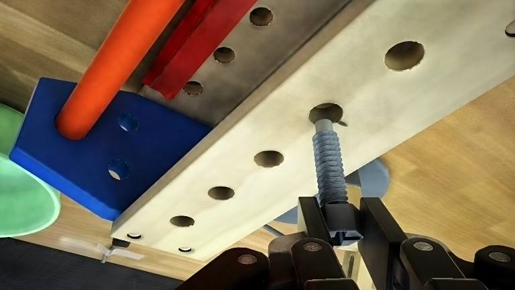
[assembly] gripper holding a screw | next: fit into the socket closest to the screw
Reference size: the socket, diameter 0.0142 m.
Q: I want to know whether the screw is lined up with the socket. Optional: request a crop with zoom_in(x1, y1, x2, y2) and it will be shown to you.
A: zoom_in(260, 70, 390, 200)
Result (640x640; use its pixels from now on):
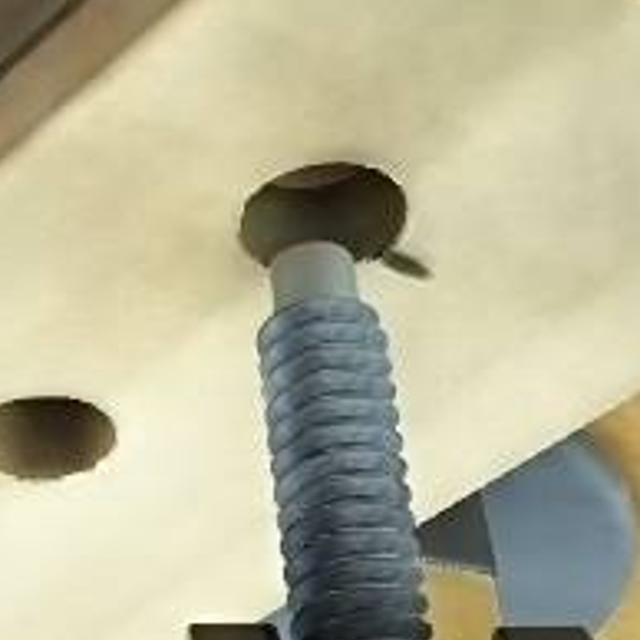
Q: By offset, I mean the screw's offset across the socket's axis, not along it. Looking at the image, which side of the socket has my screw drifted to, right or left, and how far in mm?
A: Left, 1.6 mm
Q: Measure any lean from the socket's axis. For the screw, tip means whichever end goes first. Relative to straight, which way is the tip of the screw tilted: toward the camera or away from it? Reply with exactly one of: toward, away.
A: toward
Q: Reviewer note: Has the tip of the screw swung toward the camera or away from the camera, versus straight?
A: The tip has swung 6° toward the camera.
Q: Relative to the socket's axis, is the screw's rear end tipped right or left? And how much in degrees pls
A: Left, 1°
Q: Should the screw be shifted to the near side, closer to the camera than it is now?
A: Yes
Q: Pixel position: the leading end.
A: x=310, y=261
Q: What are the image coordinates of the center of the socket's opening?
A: x=324, y=220
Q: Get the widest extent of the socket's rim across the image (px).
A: 169 px
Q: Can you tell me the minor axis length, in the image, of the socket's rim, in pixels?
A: 107 px
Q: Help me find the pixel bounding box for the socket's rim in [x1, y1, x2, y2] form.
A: [241, 165, 407, 273]
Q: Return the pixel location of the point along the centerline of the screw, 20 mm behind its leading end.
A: x=338, y=463
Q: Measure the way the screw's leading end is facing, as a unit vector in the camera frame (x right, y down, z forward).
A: [-0.03, -0.85, 0.52]
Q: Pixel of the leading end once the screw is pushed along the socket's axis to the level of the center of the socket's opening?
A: x=307, y=239
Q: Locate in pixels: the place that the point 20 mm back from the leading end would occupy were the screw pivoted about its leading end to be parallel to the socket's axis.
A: x=338, y=451
